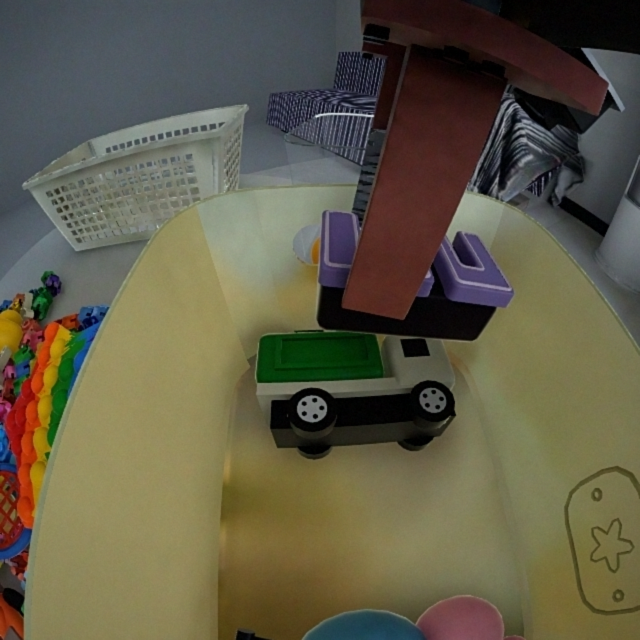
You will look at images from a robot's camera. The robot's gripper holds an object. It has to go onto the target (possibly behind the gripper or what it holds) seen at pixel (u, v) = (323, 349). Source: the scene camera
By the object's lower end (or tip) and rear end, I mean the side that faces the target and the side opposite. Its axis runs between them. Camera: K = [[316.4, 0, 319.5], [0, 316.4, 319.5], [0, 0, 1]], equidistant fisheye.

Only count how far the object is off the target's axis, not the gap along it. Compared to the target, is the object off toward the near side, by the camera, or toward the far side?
Toward the far side, 6.2 mm.
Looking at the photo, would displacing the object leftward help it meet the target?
Yes
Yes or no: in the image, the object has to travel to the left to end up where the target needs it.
Yes
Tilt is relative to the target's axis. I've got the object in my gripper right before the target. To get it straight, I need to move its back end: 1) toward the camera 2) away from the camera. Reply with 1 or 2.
1
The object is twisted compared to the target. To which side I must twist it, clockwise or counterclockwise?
Counterclockwise
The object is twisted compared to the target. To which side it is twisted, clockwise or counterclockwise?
Clockwise
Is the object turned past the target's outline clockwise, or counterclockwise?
clockwise
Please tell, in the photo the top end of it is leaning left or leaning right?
right
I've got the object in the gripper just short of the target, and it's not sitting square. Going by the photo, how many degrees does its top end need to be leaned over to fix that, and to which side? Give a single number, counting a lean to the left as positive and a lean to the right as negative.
6°
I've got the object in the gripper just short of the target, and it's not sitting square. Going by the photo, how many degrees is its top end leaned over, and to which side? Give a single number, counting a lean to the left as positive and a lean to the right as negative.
-6°
